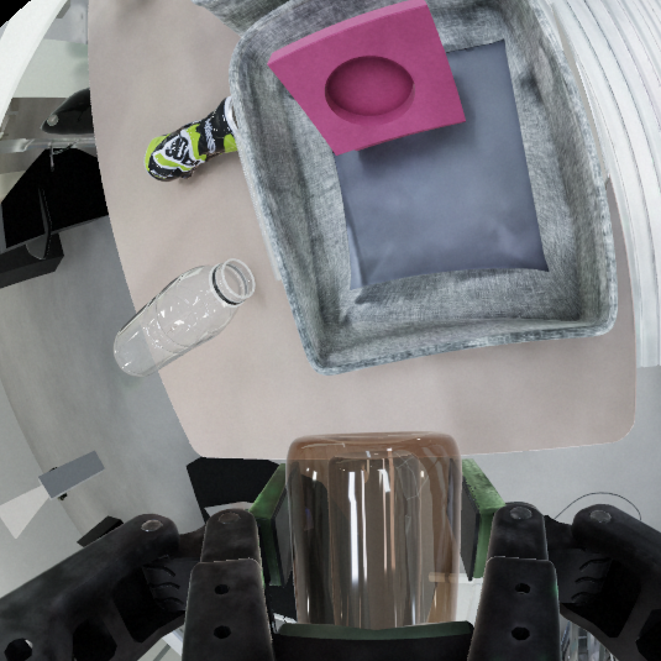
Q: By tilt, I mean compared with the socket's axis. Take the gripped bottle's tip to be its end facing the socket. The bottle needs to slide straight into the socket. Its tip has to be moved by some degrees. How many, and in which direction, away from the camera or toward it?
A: 7 degrees, away from the camera.

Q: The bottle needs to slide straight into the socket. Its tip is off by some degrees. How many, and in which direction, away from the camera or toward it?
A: 7 degrees, toward the camera.

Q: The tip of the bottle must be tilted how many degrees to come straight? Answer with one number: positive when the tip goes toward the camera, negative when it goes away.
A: -7°

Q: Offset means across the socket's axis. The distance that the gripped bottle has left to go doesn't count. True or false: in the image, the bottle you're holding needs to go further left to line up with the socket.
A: False

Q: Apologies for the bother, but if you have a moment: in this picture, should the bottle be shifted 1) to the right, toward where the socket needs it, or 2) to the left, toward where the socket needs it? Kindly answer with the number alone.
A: 1

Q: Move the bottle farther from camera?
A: Yes

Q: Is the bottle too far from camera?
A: No

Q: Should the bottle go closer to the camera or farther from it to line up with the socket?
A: Farther
